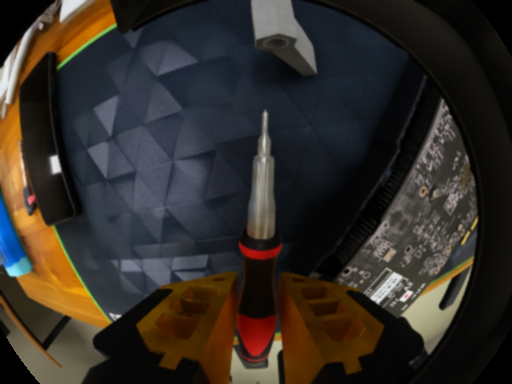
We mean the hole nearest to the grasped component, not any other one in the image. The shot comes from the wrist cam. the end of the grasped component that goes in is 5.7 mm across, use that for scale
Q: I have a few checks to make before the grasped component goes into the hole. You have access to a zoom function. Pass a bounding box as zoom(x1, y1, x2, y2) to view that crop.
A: zoom(150, 0, 390, 240)
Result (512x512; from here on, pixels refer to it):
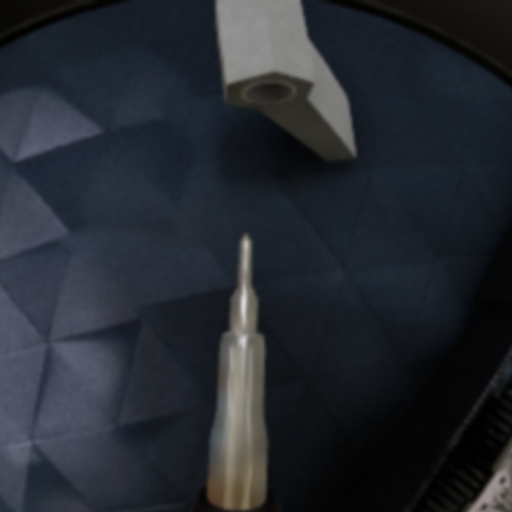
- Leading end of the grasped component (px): (246, 232)
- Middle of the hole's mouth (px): (268, 92)
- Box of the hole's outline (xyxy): [244, 82, 292, 102]
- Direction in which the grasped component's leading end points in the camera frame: [0.03, -0.96, -0.27]
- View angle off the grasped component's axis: 82 degrees
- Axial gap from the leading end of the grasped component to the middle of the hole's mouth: 26 mm
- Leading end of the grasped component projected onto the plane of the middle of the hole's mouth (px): (230, 78)
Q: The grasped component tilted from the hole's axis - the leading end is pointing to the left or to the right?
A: Right
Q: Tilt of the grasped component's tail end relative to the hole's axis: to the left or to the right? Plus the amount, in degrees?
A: Left, 7 degrees
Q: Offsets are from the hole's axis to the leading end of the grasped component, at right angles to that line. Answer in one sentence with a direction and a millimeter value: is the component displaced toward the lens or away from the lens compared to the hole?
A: It is displaced 7 mm toward the lens.
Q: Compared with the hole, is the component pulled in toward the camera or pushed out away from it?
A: Pulled in
